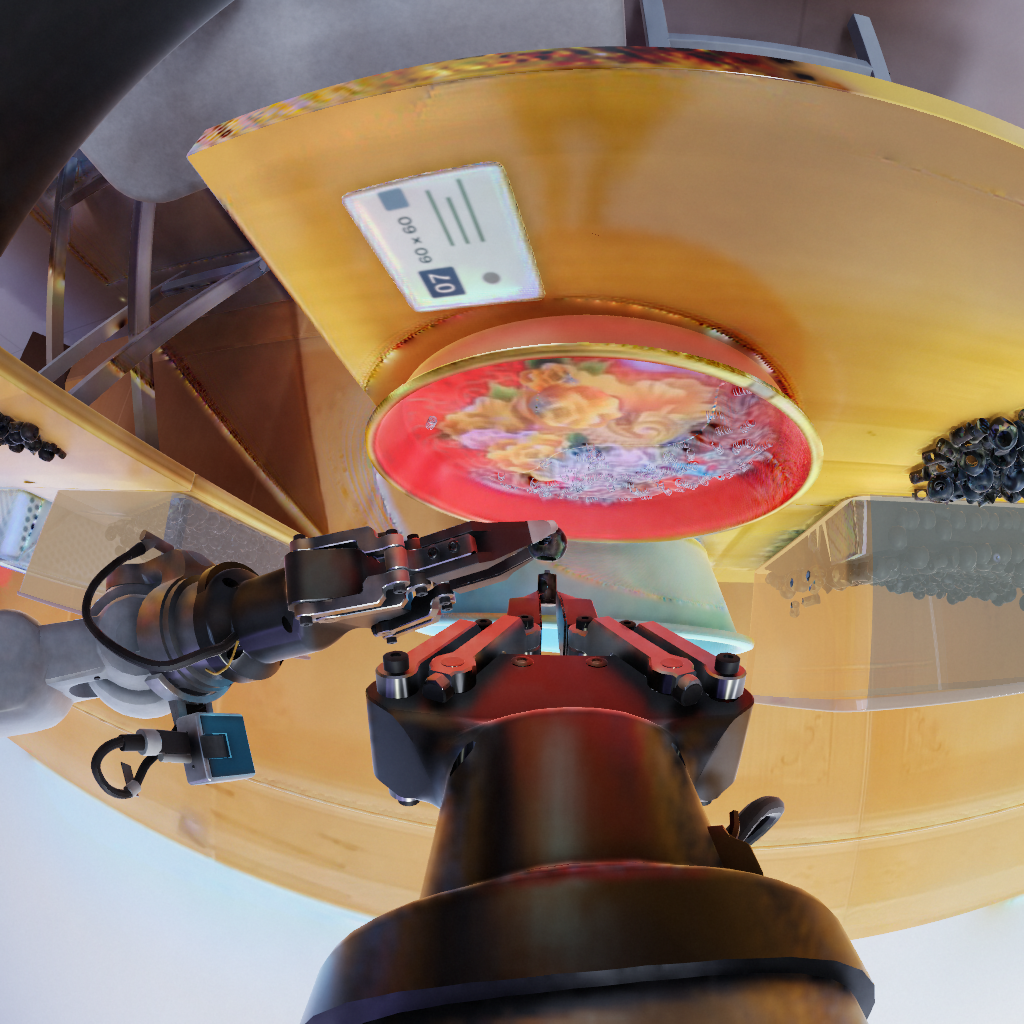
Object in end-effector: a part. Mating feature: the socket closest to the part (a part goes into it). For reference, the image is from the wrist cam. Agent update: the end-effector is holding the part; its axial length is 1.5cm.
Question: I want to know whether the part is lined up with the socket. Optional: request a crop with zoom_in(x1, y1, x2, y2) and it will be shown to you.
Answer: zoom_in(490, 530, 590, 630)
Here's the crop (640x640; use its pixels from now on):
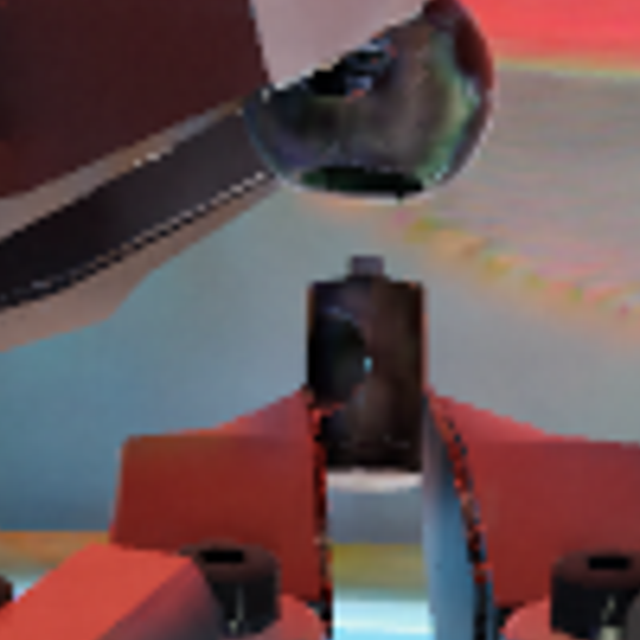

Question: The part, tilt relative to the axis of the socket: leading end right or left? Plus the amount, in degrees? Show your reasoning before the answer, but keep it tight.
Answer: Leading end at [366, 259]
10 mm back along its center line: [365, 402]
If it were straight, that would be at [355, 402]
The difference has a component of 9.8 px right
At about 14.72 px/mm, that's 9.8 / 14.72 = 0.7 mm
Its tail end leans asin(0.7 / 10) = 4° that way, so its leading end points left
=> 4° left
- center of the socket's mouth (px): [360, 181]
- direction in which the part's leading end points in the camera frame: [0.02, -0.95, 0.31]
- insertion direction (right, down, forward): [0.09, -0.95, 0.30]
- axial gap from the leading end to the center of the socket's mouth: 6.3 mm
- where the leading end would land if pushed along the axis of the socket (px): [373, 169]
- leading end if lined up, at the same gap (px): [353, 270]
